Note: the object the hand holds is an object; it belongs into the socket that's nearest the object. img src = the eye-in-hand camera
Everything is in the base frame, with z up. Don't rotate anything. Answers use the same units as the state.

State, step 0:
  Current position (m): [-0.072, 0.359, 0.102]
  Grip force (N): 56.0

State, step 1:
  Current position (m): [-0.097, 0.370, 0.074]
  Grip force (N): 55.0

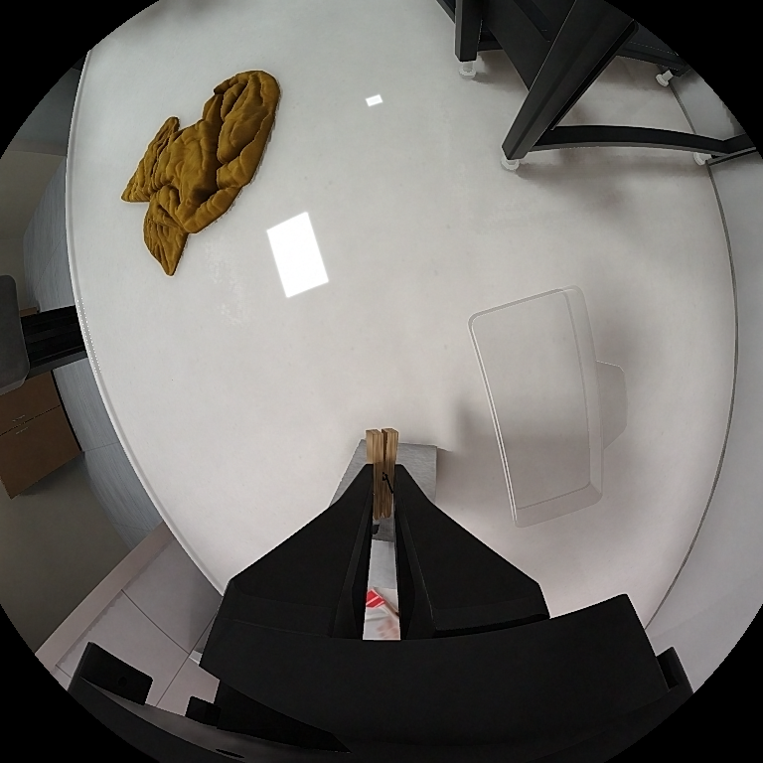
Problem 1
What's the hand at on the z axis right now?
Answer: 0.074
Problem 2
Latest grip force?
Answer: 55.0 N
